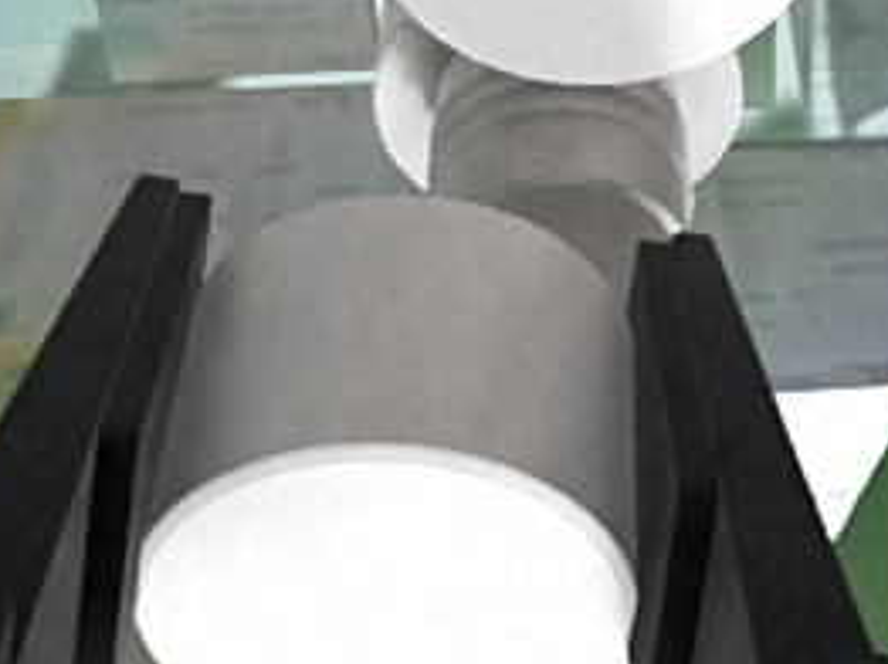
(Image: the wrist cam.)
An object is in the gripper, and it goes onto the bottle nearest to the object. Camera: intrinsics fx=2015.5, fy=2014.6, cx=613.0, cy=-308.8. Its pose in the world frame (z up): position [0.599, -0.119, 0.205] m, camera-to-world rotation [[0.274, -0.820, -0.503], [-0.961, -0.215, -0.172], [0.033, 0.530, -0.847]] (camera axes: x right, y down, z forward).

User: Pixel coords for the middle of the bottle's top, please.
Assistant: (560, 268)

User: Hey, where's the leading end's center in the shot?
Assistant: (411, 352)

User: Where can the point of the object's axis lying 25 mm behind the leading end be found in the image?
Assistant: (386, 602)

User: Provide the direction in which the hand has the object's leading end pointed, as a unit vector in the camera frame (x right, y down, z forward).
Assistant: [-0.01, -0.52, 0.85]

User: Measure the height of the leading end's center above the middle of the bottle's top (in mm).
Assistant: 16.0 mm

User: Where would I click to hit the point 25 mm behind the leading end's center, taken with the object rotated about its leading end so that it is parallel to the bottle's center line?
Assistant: (395, 604)

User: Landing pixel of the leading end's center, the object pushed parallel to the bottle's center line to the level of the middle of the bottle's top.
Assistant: (419, 220)

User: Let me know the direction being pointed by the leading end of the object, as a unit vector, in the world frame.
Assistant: [0.00, -0.03, -1.00]

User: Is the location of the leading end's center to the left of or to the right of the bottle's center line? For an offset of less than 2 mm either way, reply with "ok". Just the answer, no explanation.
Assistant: Left

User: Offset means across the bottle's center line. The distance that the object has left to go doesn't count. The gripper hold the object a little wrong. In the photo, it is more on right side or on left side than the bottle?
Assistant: Left side

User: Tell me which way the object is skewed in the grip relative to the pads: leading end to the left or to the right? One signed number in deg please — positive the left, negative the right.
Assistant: -0.2

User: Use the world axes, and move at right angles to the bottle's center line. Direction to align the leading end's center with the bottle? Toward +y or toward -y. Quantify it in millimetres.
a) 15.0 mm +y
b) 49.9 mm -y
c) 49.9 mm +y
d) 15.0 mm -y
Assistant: d

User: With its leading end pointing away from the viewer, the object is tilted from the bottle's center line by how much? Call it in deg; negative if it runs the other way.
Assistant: 0.6

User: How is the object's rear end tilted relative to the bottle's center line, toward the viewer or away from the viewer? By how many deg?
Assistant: Toward, 0.6°

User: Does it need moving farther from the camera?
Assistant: Yes.

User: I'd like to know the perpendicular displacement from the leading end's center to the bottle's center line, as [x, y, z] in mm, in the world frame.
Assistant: [-3.3, -15.0, 0.0]

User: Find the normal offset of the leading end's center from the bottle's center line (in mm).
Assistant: 15.4 mm
